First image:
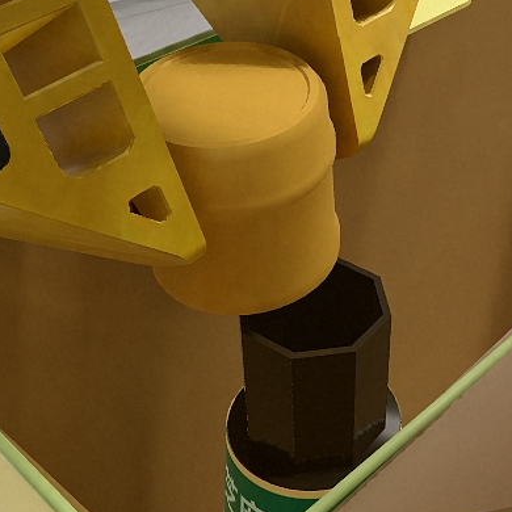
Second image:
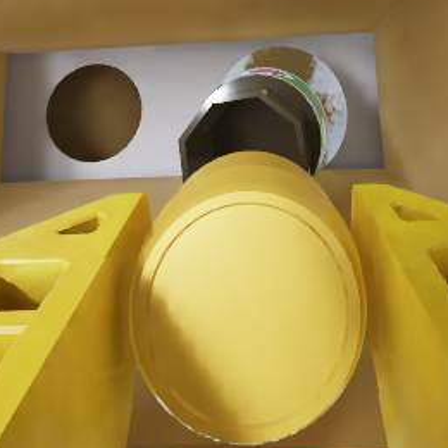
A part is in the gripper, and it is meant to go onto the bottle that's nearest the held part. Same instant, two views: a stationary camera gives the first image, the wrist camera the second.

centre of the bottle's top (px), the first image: x=313, y=303
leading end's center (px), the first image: x=246, y=246
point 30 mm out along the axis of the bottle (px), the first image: x=312, y=163
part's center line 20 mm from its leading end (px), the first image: x=234, y=160
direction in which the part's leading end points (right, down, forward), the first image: [-0.03, 0.75, 0.66]
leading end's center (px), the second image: x=251, y=242
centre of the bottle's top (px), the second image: x=242, y=157
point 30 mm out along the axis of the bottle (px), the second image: x=218, y=184
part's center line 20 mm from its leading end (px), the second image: x=249, y=276
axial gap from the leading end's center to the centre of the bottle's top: 0.61 cm
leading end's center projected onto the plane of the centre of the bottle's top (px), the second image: x=254, y=233
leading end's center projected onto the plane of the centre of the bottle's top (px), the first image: x=248, y=272
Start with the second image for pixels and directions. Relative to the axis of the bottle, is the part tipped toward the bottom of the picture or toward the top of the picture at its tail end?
up
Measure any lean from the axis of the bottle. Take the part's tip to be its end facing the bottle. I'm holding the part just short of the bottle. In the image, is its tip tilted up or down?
Down
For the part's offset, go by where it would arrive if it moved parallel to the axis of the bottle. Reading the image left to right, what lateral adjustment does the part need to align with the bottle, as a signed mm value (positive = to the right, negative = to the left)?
-2.5 mm
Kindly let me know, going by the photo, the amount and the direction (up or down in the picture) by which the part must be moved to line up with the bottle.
Up, 14.8 mm
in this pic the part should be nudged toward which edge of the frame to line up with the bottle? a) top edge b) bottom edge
a
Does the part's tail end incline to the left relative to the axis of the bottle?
no
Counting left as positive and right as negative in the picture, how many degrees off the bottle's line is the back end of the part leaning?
-6°
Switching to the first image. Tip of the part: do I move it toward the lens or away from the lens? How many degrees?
Toward the lens, 5°
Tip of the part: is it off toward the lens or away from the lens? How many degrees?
Away from the lens, 5°
